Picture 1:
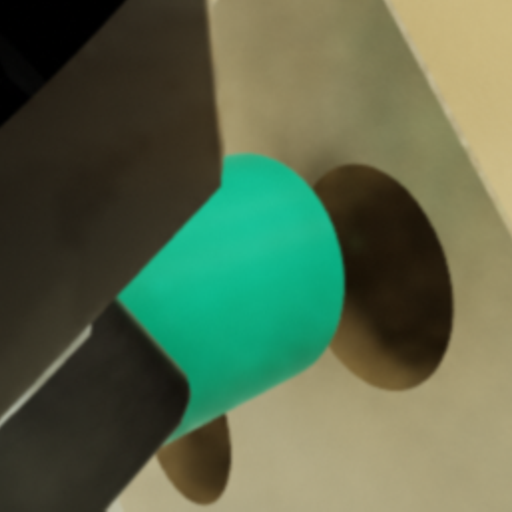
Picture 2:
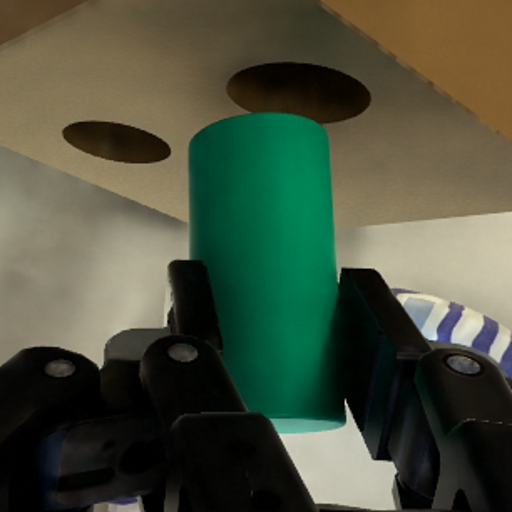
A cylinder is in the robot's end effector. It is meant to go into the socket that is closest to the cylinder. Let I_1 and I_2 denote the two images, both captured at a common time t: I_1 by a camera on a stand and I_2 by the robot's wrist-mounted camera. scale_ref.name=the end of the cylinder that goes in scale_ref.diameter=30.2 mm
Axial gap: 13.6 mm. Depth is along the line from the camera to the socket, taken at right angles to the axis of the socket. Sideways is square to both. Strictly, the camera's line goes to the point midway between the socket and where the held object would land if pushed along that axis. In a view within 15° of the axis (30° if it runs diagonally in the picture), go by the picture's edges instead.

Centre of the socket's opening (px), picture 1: (368, 276)
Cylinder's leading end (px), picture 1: (256, 264)
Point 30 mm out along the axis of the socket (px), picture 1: (169, 352)
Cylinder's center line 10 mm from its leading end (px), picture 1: (197, 286)
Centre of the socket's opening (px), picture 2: (297, 95)
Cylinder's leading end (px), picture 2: (257, 143)
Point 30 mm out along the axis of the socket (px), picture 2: (277, 223)
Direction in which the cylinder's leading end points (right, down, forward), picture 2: [0.01, -0.96, 0.29]
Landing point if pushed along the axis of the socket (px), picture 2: (266, 85)
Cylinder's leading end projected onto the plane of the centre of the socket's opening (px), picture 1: (336, 238)
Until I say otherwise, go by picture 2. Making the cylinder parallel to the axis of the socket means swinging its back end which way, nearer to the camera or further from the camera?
Further
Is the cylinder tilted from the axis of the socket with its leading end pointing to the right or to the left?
Left
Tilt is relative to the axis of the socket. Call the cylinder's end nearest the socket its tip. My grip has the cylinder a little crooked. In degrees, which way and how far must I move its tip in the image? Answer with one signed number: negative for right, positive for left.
-10°
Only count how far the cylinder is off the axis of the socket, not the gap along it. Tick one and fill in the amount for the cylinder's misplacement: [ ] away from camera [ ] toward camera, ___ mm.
Toward camera, 3.2 mm
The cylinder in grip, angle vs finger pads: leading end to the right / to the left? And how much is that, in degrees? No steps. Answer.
2° left
